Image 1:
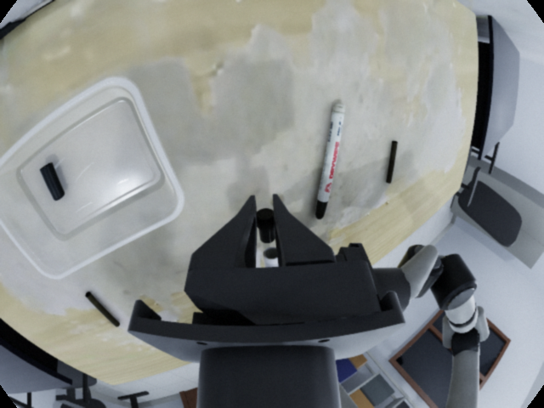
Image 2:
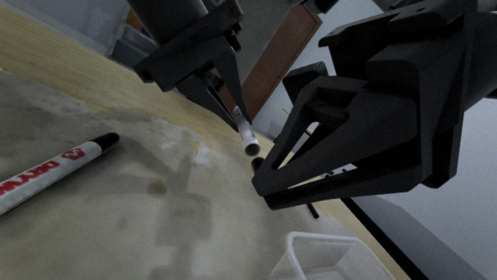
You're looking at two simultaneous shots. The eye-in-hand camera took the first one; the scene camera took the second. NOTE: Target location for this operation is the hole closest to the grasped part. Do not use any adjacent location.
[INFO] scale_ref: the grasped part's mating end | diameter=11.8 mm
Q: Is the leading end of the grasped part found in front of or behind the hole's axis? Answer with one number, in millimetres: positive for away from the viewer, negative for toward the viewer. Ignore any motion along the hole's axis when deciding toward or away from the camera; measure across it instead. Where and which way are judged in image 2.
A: 1.9

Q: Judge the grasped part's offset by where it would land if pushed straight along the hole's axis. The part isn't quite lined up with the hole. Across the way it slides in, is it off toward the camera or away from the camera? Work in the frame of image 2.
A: away
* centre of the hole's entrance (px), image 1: (271,253)
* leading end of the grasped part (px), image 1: (267,238)
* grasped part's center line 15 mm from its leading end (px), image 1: (266,223)
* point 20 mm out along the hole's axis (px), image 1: (270,234)
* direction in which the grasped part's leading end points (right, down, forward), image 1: [0.06, 0.80, 0.59]
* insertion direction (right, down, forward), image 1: [0.07, 0.84, 0.54]
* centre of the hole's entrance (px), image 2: (252,150)
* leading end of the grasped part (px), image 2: (258,163)
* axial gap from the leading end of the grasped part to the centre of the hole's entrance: 16.4 mm
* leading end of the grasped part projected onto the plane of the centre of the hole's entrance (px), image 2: (253,151)
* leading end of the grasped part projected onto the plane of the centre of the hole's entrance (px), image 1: (269,253)

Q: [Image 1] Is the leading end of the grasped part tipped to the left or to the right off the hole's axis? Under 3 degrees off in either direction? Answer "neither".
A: neither

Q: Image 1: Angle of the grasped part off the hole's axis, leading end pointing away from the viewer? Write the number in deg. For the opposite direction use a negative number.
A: 3

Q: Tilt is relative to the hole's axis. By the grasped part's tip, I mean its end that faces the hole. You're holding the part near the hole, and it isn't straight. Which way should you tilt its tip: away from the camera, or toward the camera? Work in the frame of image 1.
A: toward
